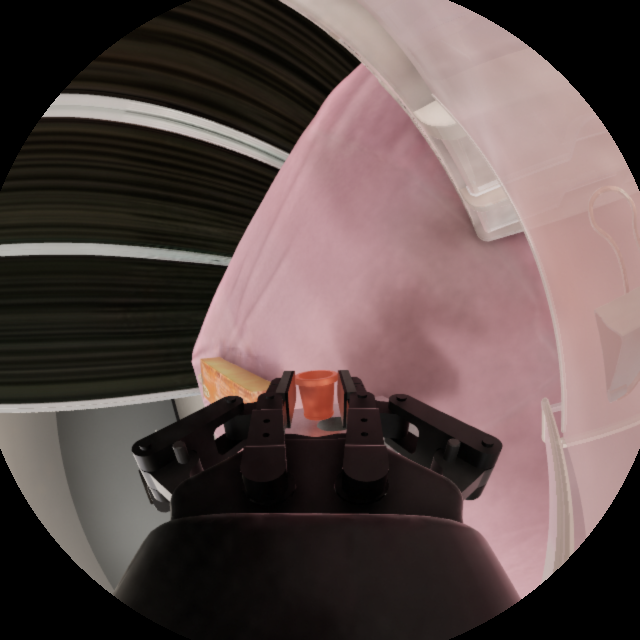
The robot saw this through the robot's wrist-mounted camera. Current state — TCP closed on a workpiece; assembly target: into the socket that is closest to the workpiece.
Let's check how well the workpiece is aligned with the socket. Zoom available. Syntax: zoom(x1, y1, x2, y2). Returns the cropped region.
zoom(260, 340, 370, 450)
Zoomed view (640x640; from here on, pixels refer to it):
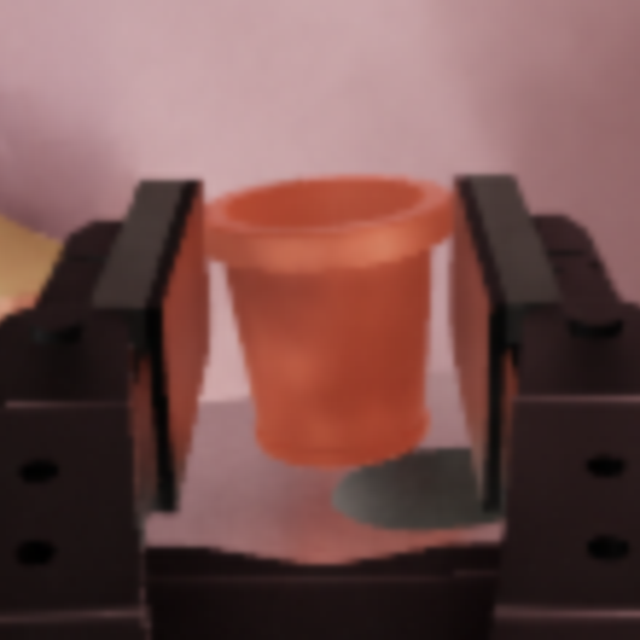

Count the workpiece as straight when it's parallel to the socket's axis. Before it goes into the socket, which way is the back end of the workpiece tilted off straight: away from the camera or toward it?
The back end is tilted 3° toward the camera.

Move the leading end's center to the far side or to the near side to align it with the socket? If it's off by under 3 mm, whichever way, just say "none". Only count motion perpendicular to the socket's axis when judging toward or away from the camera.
Near side

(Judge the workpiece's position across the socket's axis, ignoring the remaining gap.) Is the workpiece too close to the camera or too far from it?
Too far
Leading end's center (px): (342, 434)
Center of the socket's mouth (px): (445, 486)
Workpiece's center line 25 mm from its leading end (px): (326, 239)
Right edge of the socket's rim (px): (558, 473)
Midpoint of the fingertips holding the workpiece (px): (329, 280)
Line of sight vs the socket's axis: 68°
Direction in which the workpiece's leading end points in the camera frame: [0.07, 1.00, 0.00]
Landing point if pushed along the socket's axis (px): (347, 481)
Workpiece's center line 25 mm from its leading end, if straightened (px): (323, 236)
